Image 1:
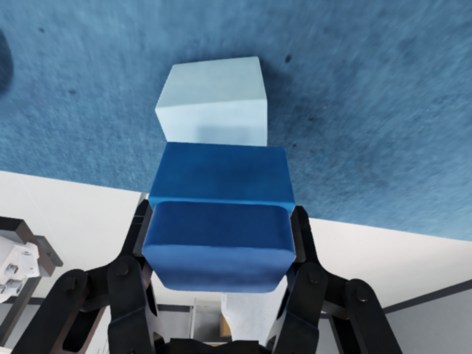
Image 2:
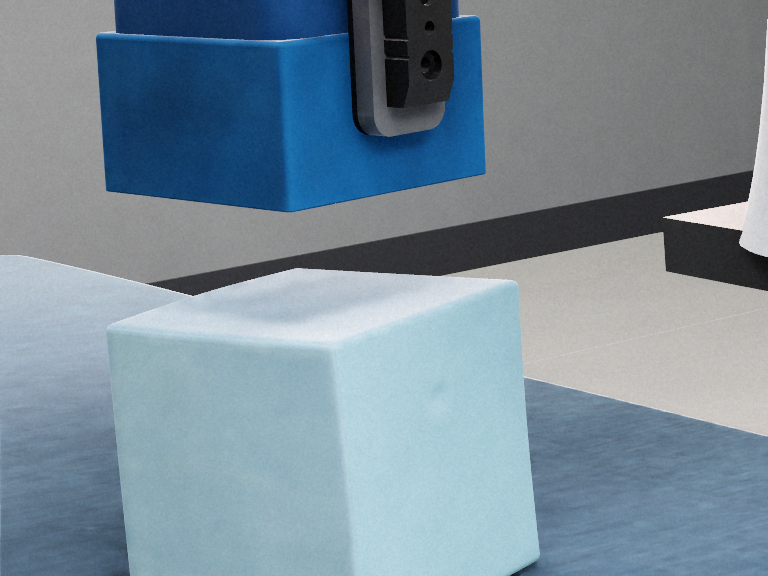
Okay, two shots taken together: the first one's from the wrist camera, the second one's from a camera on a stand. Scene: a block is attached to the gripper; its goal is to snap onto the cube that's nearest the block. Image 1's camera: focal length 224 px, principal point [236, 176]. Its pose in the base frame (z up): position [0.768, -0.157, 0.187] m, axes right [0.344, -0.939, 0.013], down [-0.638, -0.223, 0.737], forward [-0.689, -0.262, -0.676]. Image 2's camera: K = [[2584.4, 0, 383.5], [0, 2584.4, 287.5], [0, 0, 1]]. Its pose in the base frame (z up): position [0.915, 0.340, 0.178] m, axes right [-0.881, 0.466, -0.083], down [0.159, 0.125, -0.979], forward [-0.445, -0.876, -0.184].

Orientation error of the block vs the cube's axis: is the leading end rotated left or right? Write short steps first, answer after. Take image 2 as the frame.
Leading end at [295, 182]
30 mm back along its center line: [289, 51]
If it were straight, that would be at [284, 51]
The difference has a component of 5.0 px right
At about 4.43 px/mm, that's 5.0 / 4.43 = 1.1 mm
Its rear end leans asin(1.1 / 30) = 2° that way, so its leading end points left
Answer: left
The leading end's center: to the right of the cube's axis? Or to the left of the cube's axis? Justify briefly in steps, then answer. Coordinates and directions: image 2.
Leading end at [295, 182], cube at [311, 298]
Gap along the axis ≈ 26.1 mm
Pushed straight on, it lands at [306, 294]
Its miss has a component of 4.6 px left
Scale that way ≈ 4.37 px/mm
Offset = 4.6 / 4.37 = 1.1 mm
Answer: left
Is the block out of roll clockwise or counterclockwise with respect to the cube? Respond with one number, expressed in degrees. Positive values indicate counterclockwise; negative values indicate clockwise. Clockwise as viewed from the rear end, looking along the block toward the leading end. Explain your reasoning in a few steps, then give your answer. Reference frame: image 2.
Across its leading end, its midline runs from [192, 201] to [391, 164]
Matched to the cube, that would run from [206, 203] to [378, 163]
So it's rolled about 8° clockwise
Answer: -8
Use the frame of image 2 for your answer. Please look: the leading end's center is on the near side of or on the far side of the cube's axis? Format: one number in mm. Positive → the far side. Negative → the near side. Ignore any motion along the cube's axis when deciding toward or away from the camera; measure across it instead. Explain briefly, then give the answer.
Image 2: leading end at [295, 182], cube at [311, 298]
Image 1: leading end at [225, 182], cube at [219, 151]
Let g be the gap along the axis, d the offset away from image 2's camera, and s the offset to the right in image 2
s ≈ -1.1 mm
In image 2 it looks 26.6 mm out along the axis: 0.98 g + 0.19 d = 26.6
In image 1 it looks 4.9 mm across the axis (right is positive): 0.77 d - 0.64 s = 4.9
Solving: g = 26.1 mm, d = 5.4 mm
Answer: +5.4
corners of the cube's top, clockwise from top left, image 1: [155, 110], [268, 101], [266, 180], [184, 186]
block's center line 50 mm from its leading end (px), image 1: [220, 263]
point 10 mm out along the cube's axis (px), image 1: [218, 161]
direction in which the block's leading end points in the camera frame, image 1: [0.02, -0.75, 0.66]
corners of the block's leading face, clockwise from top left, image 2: [102, 191], [301, 156], [489, 173], [289, 213]
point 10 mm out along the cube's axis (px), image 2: [307, 255]
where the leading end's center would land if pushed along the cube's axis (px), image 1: [226, 154]
